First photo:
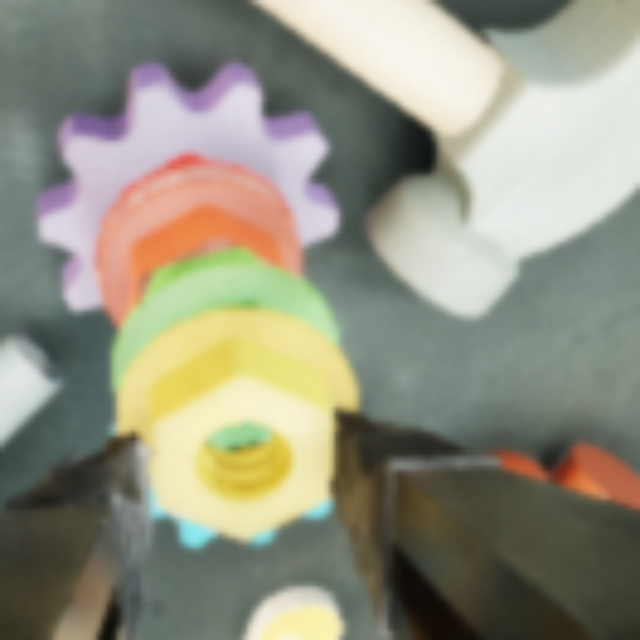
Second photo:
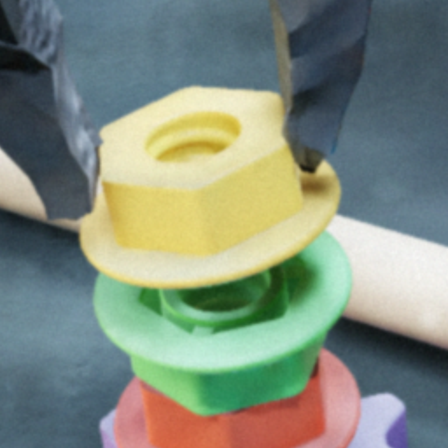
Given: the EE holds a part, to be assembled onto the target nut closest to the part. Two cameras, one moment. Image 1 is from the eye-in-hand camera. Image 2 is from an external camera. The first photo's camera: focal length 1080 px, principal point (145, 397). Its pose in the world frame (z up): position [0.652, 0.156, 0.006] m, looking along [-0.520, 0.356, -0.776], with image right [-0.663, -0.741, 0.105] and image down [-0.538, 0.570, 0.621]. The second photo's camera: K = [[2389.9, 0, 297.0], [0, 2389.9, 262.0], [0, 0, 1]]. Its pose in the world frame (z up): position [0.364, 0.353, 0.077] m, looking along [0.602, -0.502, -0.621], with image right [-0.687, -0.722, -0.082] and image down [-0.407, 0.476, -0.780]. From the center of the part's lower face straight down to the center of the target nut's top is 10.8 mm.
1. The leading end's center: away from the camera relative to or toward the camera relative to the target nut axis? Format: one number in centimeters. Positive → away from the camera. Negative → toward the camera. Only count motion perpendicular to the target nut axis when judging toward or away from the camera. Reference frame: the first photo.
+0.02
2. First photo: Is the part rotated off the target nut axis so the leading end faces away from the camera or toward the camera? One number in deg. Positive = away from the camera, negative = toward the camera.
+8
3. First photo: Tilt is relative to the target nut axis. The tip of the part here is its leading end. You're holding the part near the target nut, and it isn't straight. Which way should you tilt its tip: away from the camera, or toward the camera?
toward
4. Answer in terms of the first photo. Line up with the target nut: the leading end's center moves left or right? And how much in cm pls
0.04 cm right
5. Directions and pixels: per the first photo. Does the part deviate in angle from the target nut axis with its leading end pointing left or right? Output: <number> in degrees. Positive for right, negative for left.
+4
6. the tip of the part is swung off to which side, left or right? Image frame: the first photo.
right
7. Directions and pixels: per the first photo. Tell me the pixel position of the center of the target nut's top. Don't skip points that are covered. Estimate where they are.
(226, 365)
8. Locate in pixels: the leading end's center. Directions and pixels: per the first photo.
(236, 412)
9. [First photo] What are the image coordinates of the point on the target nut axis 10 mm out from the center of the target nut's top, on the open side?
(237, 406)
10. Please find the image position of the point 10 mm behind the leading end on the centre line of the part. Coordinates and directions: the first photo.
(242, 452)
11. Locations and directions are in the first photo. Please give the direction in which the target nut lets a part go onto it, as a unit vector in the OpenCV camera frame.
[-0.10, -0.62, 0.78]
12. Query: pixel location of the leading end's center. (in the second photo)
(211, 217)
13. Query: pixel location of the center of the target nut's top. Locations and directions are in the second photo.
(222, 279)
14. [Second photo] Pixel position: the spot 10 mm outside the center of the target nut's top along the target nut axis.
(214, 220)
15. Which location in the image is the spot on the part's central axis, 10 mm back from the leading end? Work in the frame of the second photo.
(195, 151)
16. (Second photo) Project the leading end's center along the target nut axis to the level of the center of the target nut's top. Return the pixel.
(219, 281)
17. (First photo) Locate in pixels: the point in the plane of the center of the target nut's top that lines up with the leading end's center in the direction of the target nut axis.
(224, 367)
